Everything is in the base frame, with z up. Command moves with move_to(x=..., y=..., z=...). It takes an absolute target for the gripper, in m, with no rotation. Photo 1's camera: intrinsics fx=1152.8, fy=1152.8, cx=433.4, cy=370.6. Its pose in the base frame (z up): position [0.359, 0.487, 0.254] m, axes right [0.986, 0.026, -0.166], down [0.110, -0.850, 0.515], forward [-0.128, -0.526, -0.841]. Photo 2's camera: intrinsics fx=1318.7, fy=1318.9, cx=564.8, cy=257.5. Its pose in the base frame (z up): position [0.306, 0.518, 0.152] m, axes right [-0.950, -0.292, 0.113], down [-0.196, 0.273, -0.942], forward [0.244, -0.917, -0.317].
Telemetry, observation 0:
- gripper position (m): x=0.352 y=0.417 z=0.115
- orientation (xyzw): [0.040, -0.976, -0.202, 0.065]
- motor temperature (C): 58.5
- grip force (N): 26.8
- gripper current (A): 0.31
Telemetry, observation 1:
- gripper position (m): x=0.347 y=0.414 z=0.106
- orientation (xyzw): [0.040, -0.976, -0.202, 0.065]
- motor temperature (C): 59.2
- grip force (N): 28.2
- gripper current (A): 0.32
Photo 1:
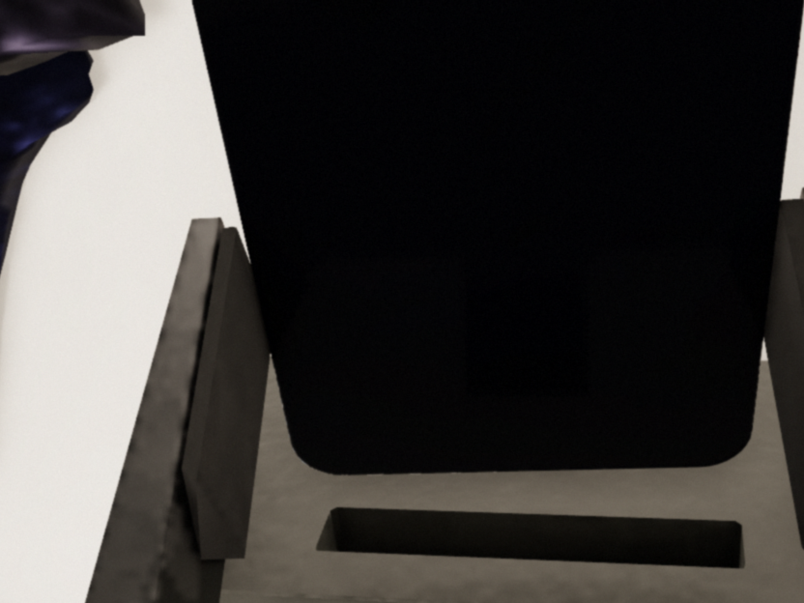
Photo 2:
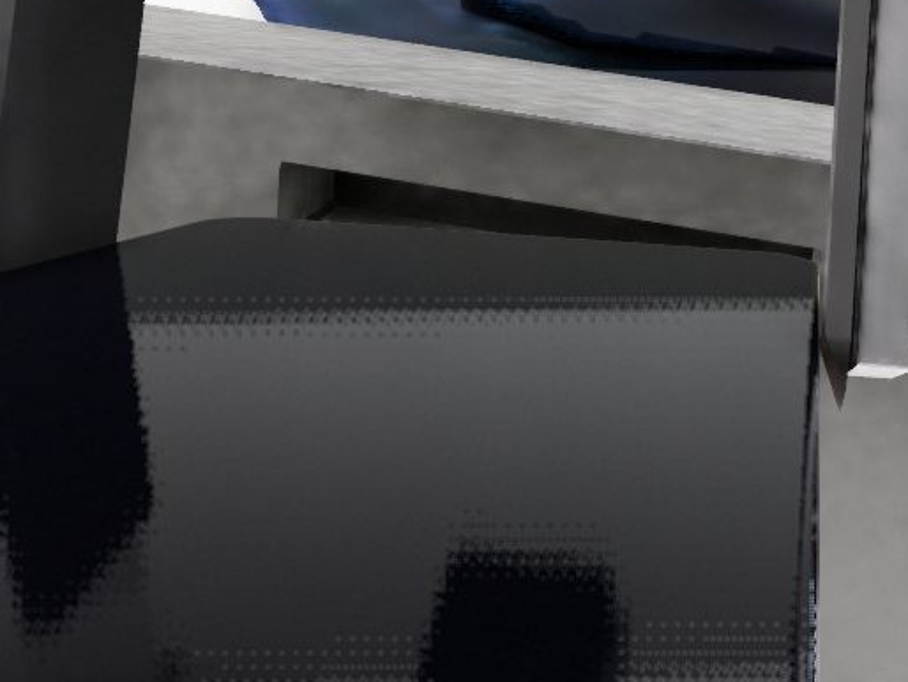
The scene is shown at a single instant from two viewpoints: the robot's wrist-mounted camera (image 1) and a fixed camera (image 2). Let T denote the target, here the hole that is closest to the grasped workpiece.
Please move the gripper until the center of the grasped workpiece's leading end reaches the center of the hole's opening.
move_to(x=0.349, y=0.394, z=0.104)
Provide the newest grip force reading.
28.2 N
